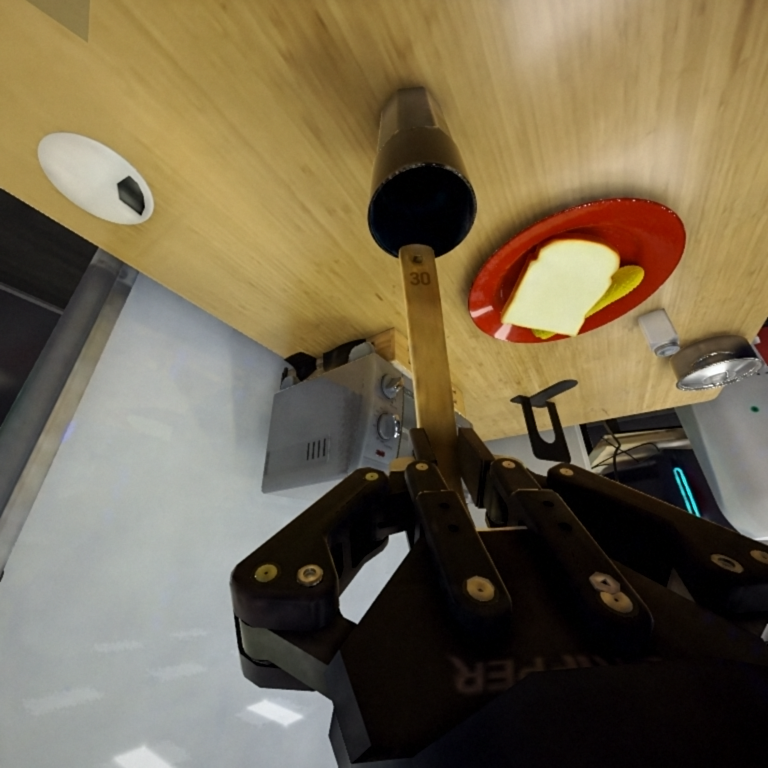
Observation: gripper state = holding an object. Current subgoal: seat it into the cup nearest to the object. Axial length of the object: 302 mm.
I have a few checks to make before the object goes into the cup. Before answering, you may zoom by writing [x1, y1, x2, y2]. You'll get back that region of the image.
[300, 120, 550, 370]
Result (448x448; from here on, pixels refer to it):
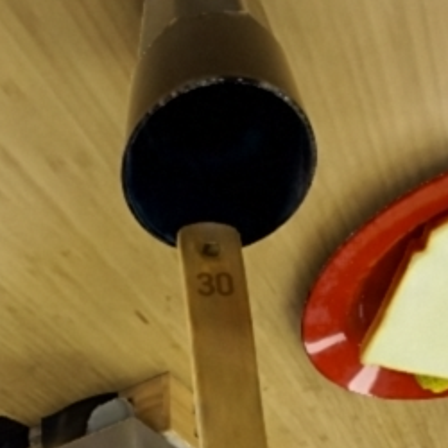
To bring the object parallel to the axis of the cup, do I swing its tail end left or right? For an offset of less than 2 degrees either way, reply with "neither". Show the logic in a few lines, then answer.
Leading end at (205, 229)
50 mm back along its center line: (217, 327)
If it were straight, that would be at (214, 326)
The difference has a component of 2.7 px right
At about 2.8 px/mm, that's 2.7 / 2.8 = 1.0 mm
Its tail end leans asin(1.0 / 50) = 1° that way, so its leading end points left
=> neither
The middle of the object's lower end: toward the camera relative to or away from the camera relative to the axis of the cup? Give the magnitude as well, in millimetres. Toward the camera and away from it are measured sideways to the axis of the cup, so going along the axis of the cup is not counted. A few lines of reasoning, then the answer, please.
Leading end at (205, 229), cup at (217, 178)
Gap along the axis ≈ 16.6 mm
Pushed straight in, it lands at (203, 201)
Its miss has a component of 20.5 px away from the camera
Scale that way ≈ 2.14 px/mm
Offset = 20.5 / 2.14 = 9.6 mm
=> away, 9.6 mm
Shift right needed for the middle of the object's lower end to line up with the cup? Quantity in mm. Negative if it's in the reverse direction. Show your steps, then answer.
Leading end at (205, 229), cup at (217, 178)
Gap along the axis ≈ 16.6 mm
Pushed straight in, it lands at (203, 201)
Its miss has a component of 16.9 px left
Scale that way ≈ 2.51 px/mm
Offset = 16.9 / 2.51 = 6.7 mm
=> 6.7
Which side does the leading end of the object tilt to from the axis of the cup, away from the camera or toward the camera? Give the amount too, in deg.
0 degrees
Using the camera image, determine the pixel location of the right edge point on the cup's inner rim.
(312, 162)
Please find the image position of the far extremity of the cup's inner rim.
(223, 249)
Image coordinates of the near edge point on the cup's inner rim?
(210, 84)
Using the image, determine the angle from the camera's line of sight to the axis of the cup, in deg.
37 degrees
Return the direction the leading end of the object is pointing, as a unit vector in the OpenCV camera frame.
[-0.04, -0.89, 0.46]
